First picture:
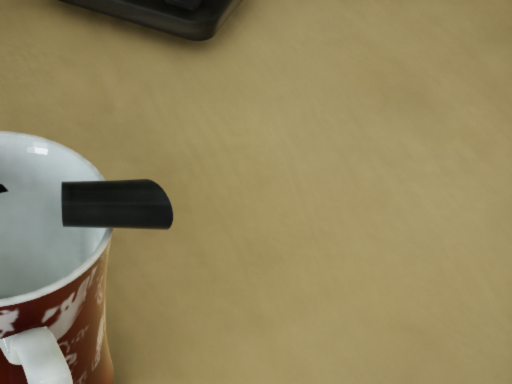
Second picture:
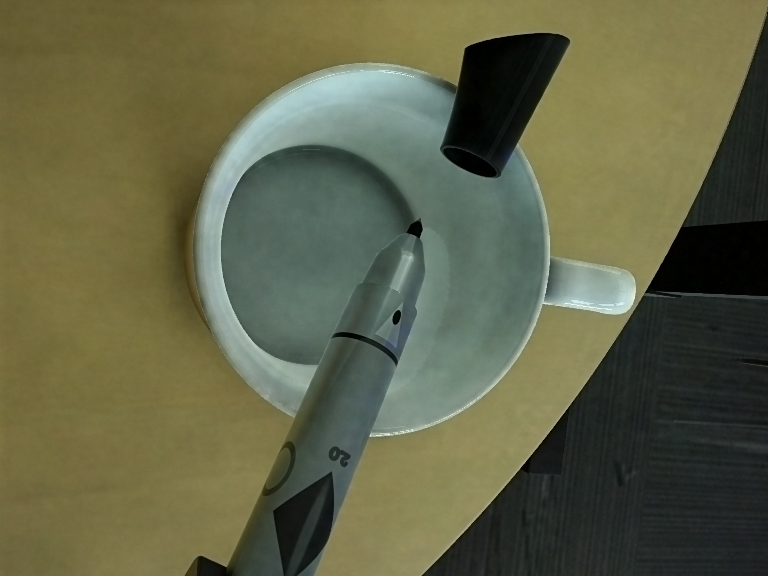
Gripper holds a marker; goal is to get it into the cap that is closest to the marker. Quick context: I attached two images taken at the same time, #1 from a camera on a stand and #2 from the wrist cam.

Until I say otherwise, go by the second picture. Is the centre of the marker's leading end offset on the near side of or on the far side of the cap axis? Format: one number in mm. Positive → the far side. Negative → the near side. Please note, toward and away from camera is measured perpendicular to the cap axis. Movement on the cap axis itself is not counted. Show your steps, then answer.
The second picture: leading end at (420, 217), cap at (470, 162)
The first picture: leading end at (9, 191), cap at (62, 204)
Let g be the gap along the axis, d the offset away from the second picture's camera, and s the offset to the right in the second picture
s ≈ -4.6 mm
In the second picture it looks 16.5 mm out along the axis: 0.95 g + 0.31 d = 16.5
In the first picture it looks -4.9 mm across the axis (down is positive): 0.91 d + 0.41 s = -4.9
Solving: g = 18.4 mm, d = -3.3 mm
Answer: -3.3
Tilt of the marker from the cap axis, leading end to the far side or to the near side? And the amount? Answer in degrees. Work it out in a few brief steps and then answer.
If it were straight, the marker would be seen about 78° from end-on
It's seen about 56° from end-on
Its tail end leans 78 - 56 = 22° to the near side, so its leading end points to the far side
Answer: far side, 22 degrees
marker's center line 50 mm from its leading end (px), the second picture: (339, 408)
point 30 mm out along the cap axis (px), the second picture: (415, 272)
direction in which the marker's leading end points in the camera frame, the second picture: [0.35, -0.82, 0.46]
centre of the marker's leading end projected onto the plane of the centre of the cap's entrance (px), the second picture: (454, 149)
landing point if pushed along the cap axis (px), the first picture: (62, 190)
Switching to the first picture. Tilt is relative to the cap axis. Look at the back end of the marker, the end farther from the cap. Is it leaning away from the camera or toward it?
Toward it
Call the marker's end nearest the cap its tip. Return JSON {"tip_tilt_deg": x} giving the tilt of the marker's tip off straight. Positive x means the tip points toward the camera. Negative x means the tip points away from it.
{"tip_tilt_deg": -12}
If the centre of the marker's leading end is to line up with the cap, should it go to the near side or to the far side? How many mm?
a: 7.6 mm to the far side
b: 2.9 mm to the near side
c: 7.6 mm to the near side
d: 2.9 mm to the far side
b
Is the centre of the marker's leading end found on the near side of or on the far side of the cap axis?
far side
